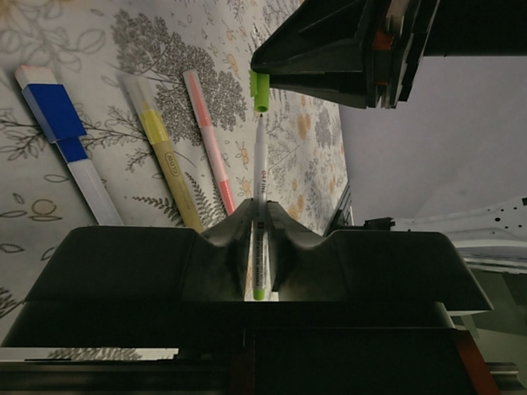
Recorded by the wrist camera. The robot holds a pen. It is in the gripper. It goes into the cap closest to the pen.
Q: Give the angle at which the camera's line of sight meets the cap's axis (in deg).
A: 61 degrees
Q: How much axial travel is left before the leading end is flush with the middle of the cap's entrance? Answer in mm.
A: 4.3 mm
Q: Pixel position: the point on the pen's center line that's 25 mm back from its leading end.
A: [260, 146]
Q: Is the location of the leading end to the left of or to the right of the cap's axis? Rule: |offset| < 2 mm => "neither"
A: neither
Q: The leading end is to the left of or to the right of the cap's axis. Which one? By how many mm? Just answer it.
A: 0.0 mm
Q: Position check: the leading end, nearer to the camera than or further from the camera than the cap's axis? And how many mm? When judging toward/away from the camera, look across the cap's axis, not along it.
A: Nearer, 1.8 mm
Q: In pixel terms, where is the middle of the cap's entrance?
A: [261, 108]
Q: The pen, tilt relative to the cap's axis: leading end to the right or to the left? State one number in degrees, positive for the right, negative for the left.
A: 0
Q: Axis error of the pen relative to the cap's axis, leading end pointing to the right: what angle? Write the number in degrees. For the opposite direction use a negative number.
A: 0
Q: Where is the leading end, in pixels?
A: [261, 113]
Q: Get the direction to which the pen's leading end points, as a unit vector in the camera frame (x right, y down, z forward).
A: [0.01, -1.00, 0.05]
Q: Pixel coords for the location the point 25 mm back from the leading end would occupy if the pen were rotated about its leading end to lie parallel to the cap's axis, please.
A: [261, 146]
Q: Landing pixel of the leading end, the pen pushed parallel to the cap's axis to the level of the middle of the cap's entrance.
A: [261, 107]
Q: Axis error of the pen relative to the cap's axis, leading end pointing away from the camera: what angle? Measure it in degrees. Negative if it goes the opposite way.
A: -3
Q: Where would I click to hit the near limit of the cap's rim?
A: [261, 105]
